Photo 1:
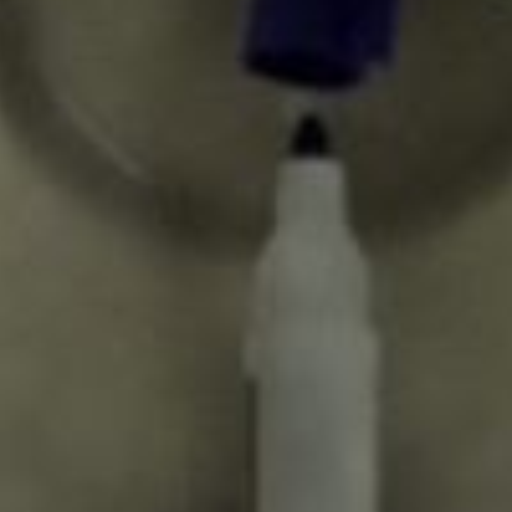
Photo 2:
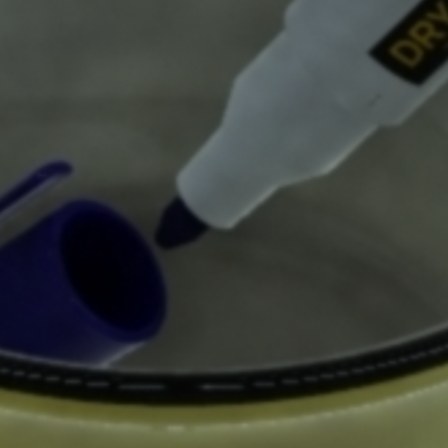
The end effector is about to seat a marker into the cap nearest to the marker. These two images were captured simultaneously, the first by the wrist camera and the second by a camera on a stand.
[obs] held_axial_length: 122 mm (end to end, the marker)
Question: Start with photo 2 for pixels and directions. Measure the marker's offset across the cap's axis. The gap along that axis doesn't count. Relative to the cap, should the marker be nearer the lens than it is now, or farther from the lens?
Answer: Nearer

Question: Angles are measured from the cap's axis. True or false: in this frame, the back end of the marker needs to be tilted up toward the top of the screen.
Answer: False

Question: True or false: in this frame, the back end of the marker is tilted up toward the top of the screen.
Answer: True
